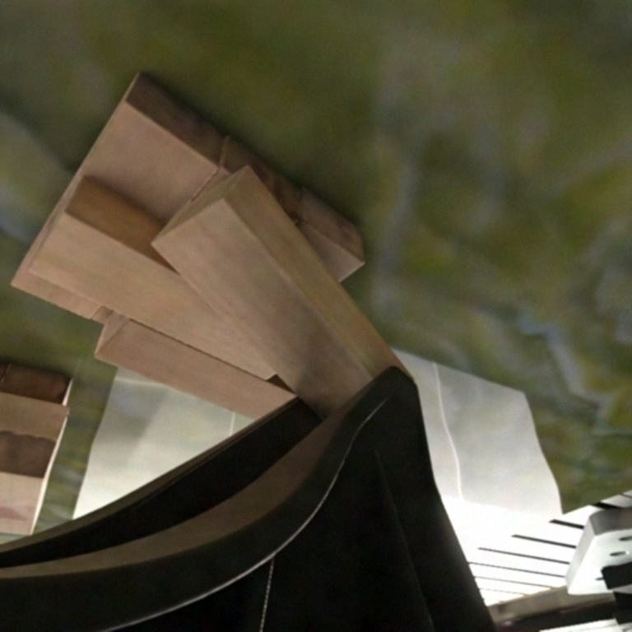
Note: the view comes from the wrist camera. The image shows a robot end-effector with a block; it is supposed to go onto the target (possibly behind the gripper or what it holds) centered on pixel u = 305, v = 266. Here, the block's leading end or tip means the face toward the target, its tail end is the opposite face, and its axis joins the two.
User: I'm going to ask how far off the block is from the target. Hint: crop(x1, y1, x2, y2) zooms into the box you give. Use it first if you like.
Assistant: crop(90, 160, 480, 550)
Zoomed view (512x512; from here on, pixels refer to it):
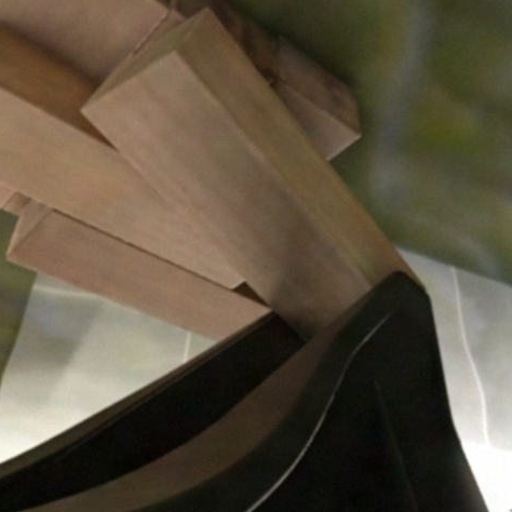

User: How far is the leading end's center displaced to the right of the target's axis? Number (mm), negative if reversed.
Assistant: 0.2

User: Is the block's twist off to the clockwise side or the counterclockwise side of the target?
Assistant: clockwise

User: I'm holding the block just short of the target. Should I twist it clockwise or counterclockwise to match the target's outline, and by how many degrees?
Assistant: Counterclockwise, 10 degrees.

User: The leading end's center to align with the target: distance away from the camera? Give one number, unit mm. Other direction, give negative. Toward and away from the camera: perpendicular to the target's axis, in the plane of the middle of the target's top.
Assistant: 2.3

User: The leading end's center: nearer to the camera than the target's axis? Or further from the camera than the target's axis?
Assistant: Nearer

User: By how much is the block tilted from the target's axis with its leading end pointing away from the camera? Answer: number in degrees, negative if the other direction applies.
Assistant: 5

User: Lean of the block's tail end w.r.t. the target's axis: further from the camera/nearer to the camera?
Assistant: Nearer
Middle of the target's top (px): [283, 139]
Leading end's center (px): [284, 185]
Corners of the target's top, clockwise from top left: [203, 143], [279, 75], [363, 136], [286, 193]
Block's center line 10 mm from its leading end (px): [270, 219]
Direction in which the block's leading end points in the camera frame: [0.25, -0.67, 0.70]
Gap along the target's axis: 15.7 mm
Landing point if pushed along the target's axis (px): [284, 132]
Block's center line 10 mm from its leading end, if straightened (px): [284, 224]
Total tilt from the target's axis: 16 degrees
